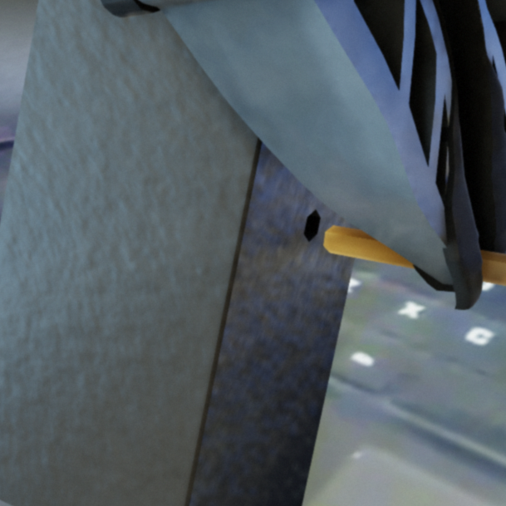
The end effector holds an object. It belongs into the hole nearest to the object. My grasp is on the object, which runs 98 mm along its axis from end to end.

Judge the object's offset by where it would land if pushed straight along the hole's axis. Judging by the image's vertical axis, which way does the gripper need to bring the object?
Up
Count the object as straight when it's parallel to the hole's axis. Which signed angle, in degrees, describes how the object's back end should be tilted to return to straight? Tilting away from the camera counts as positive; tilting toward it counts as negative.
+11.3°
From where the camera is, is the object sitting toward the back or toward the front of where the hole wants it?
back
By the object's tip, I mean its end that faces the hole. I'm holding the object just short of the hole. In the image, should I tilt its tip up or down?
Up
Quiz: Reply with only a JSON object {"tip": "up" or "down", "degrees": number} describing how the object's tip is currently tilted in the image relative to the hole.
{"tip": "down", "degrees": 3.7}
